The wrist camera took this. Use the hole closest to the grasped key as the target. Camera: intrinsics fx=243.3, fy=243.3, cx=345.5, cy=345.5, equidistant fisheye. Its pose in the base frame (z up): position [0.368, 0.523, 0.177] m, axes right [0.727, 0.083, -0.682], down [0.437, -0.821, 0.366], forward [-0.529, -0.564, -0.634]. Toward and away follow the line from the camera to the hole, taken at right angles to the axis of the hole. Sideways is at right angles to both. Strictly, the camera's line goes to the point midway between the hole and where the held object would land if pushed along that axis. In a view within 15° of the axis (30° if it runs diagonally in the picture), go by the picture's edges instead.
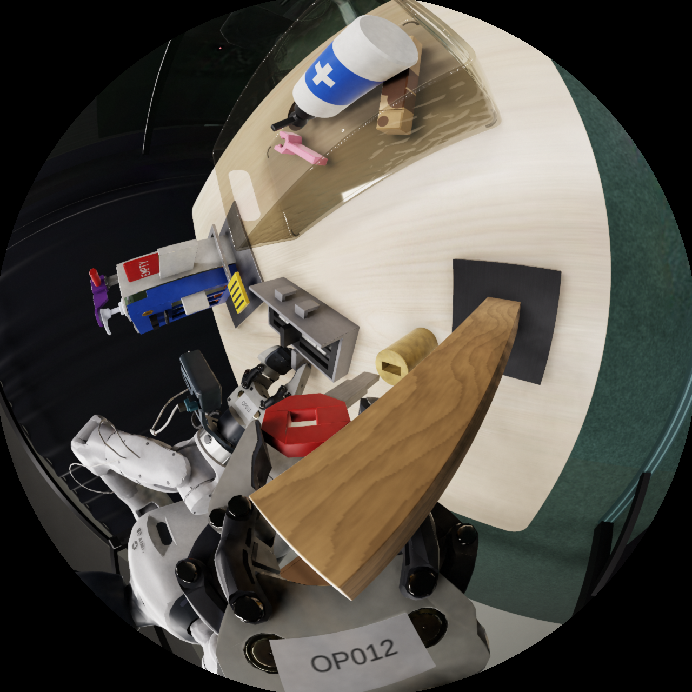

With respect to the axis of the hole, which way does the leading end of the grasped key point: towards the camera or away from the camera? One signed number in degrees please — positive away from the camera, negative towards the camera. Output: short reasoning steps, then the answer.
If it were straight, the grasped key would be seen about 49° from end-on
It's seen about 39° from end-on
Its rear end leans 49 - 39 = 10° towards the camera, so its leading end points away from the camera
Answer: 10
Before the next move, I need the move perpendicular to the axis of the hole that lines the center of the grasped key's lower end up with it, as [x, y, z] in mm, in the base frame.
[3.6, -2.1, 0.0]
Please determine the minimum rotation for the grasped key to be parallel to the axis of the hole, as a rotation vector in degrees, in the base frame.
[8, -5, 0]
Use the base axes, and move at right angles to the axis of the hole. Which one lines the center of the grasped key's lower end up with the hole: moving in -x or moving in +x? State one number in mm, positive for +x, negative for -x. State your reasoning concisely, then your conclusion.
Move down in the image ≈ 4.2 mm, along [0.86, -0.50, 0.00]
Move away from the camera ≈ 0.0 mm, along [-0.50, -0.86, 0.00]
x: 4.2 × 0.86 + 0.0 × -0.5 = 3.6 mm
Answer: 3.6
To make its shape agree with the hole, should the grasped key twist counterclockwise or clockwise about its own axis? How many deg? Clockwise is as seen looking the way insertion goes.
1° clockwise
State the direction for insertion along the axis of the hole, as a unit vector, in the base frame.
[0.00, 0.00, -1.00]
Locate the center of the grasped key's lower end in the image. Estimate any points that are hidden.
[373, 374]
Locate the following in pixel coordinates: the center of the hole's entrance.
[391, 368]
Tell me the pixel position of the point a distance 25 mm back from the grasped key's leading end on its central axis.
[352, 389]
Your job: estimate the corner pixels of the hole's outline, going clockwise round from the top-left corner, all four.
[381, 361], [400, 367], [400, 376], [382, 370]
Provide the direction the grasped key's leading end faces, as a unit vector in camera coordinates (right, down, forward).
[0.59, -0.28, 0.76]
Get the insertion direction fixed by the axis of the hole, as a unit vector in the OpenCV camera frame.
[0.68, -0.37, 0.63]
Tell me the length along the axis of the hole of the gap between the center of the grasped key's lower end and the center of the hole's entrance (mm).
17.0
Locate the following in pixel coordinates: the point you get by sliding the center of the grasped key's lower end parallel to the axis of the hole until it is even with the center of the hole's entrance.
[387, 364]
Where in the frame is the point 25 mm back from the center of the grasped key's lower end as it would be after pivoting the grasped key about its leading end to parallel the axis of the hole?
[348, 392]
